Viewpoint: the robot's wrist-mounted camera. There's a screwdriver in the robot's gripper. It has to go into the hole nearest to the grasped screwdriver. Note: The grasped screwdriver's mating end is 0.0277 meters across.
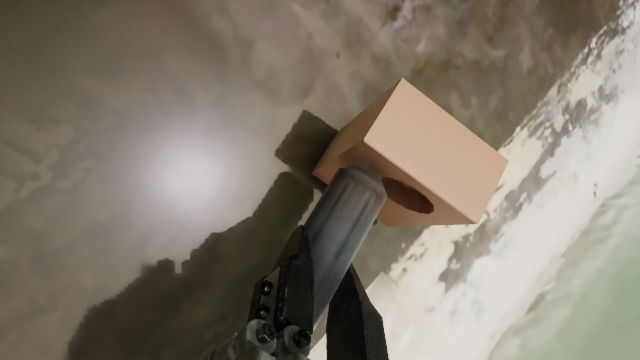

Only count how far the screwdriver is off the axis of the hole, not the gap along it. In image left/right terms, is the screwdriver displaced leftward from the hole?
Yes
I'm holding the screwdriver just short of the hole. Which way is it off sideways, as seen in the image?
Left.
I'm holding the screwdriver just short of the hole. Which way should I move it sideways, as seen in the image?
Right.
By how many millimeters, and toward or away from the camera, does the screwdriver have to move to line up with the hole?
4.0 mm away from the camera.
